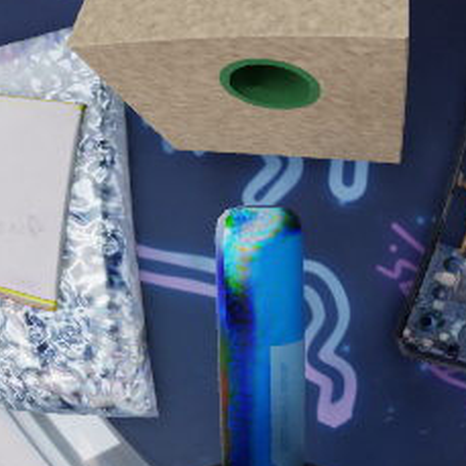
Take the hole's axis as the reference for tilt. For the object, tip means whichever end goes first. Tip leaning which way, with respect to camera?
Toward the camera.
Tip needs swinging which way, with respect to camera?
Away from the camera.
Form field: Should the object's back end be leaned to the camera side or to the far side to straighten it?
The back end should be leaned 11° to the camera side.
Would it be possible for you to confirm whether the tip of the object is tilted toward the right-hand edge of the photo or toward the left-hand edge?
It is tilted toward the left-hand edge.
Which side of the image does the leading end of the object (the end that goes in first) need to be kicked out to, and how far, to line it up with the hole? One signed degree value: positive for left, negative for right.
-10°
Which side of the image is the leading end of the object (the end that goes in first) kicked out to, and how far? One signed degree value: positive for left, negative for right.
10°
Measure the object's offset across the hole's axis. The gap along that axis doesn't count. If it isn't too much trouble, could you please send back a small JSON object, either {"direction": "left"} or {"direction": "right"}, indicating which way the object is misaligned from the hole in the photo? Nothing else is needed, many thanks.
{"direction": "right"}
